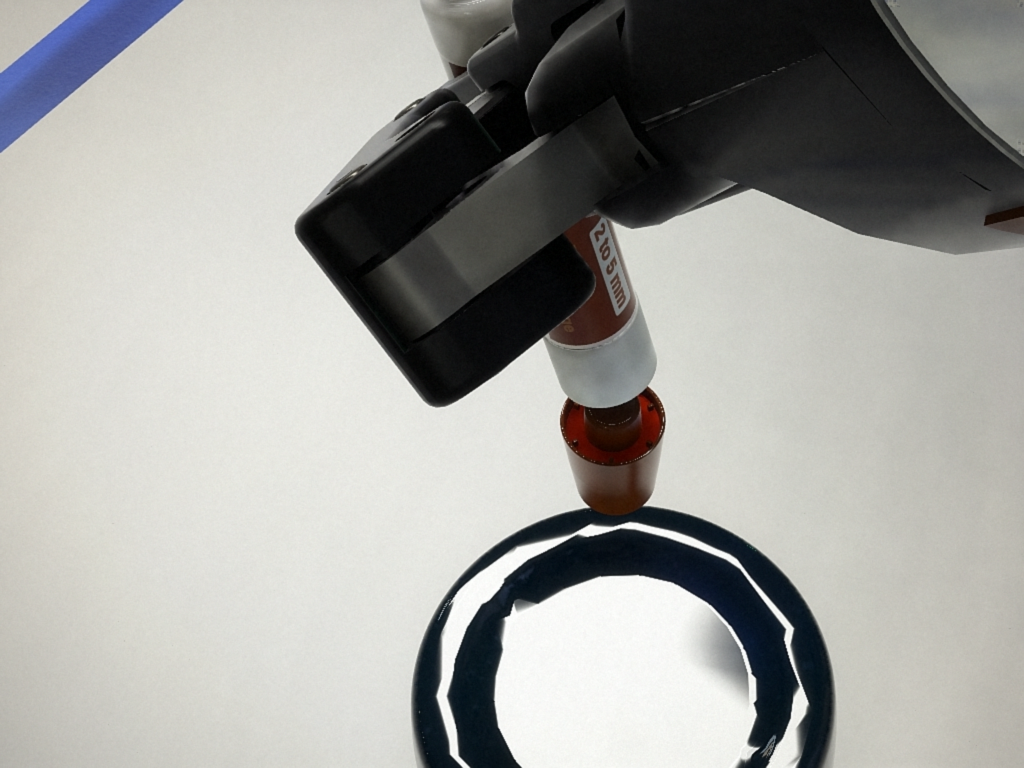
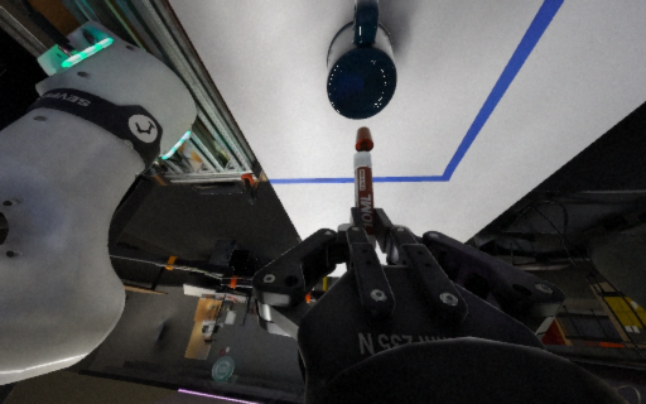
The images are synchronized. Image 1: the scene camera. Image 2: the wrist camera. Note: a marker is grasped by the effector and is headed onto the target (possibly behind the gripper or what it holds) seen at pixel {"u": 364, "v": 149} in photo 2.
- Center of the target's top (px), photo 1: (611, 404)
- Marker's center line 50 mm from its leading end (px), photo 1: (540, 172)
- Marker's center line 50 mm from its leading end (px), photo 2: (364, 202)
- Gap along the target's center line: 6.0 mm

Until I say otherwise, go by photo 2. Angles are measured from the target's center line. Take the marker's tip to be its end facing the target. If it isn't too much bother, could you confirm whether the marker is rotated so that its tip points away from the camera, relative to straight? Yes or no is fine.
No
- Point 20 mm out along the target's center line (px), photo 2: (365, 164)

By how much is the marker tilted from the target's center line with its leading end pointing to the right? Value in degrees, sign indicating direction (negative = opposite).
1

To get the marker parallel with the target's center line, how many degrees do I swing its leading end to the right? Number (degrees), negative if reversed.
-1
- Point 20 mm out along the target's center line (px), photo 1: (609, 343)
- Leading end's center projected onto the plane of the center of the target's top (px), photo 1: (608, 387)
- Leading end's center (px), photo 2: (362, 156)
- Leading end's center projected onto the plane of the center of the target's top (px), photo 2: (362, 152)
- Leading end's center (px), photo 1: (608, 369)

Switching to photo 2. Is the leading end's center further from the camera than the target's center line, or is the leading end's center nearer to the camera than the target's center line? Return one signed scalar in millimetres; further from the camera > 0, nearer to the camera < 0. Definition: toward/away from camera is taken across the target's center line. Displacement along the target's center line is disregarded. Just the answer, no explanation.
2.5

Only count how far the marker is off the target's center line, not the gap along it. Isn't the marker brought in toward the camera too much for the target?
No
